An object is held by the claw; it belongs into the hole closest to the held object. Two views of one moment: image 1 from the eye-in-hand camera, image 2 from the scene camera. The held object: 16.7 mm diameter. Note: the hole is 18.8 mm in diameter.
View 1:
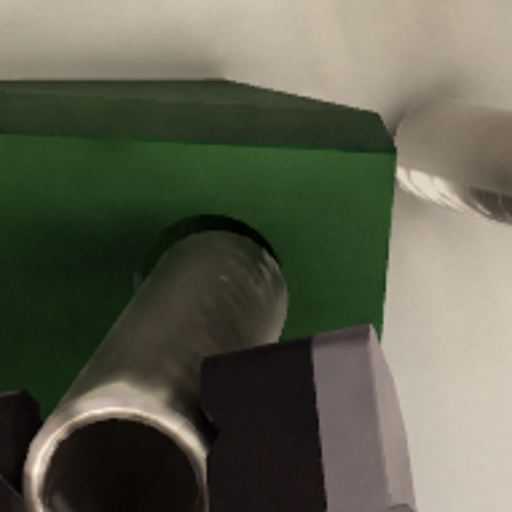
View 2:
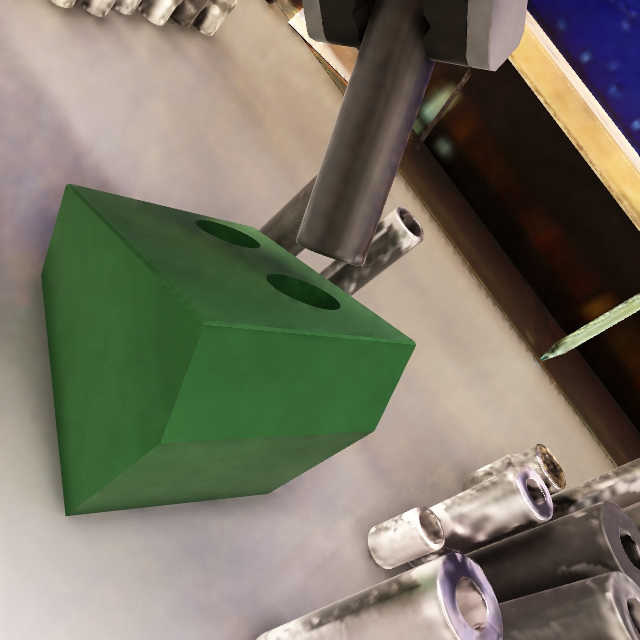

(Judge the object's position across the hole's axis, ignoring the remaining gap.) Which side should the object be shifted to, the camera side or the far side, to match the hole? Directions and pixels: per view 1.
The far side, 1.9 mm.

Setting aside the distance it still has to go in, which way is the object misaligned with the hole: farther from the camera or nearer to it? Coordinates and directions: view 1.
Nearer

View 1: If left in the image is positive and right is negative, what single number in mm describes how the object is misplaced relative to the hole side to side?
-1.2 mm

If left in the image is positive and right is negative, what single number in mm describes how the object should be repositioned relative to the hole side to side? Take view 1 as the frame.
+1.2 mm

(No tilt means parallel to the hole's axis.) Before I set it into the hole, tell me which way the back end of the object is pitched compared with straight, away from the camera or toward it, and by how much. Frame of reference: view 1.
Toward the camera by 3°

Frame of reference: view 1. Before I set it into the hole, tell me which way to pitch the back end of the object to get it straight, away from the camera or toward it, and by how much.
Away from the camera by 3°

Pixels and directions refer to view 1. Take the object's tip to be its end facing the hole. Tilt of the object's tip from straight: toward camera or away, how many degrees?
Away, 3°

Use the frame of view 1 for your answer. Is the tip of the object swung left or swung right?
It's swung right.
